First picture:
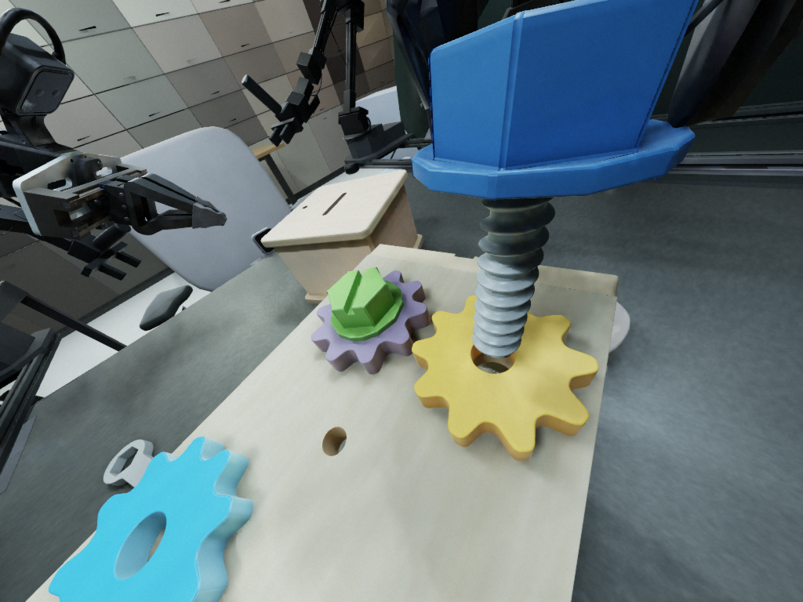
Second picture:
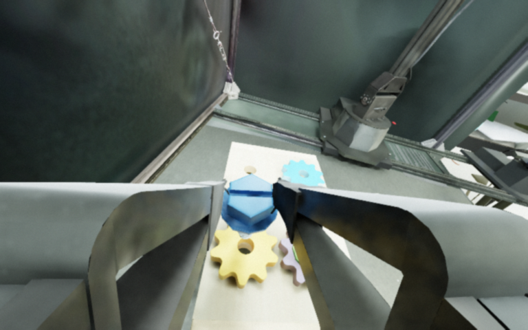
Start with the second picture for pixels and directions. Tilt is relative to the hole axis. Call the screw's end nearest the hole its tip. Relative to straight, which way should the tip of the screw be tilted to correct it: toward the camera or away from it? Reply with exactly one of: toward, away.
toward
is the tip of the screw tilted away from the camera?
yes
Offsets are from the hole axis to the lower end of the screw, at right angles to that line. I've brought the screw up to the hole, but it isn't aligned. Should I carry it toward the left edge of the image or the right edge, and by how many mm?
The right edge, 3 mm
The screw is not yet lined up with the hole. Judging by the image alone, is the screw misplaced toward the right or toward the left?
Toward the left
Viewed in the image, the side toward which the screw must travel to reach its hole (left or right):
Right
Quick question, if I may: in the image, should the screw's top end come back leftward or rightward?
It should come back 2° rightward.
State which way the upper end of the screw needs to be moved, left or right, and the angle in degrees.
Right, 2 degrees
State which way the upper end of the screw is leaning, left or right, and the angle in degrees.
Left, 2 degrees
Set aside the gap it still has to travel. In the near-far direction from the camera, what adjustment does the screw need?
Move it nearer the camera.
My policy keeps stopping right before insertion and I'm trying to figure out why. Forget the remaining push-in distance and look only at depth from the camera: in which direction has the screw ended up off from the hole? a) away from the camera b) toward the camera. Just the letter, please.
a
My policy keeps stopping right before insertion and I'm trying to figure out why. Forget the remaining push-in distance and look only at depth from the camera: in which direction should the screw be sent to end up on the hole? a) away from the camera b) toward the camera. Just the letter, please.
b
